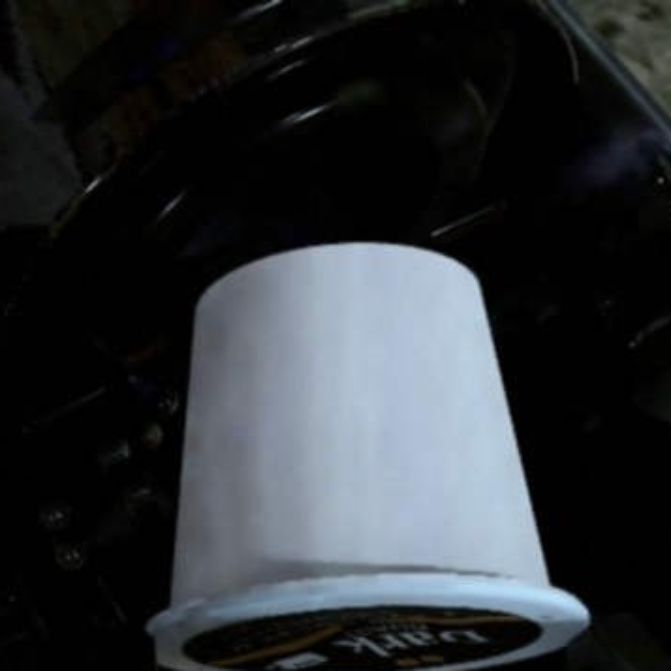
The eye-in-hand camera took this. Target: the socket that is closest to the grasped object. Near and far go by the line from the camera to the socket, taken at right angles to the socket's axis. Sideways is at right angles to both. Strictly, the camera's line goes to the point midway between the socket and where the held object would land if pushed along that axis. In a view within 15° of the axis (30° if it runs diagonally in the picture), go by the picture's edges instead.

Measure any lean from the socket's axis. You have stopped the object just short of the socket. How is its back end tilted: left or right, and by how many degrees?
Left, 26°
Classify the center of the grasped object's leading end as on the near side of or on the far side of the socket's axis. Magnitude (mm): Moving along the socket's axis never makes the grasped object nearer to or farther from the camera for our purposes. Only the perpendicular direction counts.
Near side, 16.1 mm
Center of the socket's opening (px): (297, 249)
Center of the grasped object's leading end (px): (336, 308)
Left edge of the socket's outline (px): (161, 341)
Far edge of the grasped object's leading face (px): (364, 359)
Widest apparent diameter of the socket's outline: 333 px
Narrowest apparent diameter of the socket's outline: 140 px
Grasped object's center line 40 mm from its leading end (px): (358, 618)
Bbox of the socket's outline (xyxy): [153, 130, 440, 351]
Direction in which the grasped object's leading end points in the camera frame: [-0.02, -0.95, 0.32]
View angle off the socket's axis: 65 degrees
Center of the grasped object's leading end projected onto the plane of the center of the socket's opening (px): (268, 206)
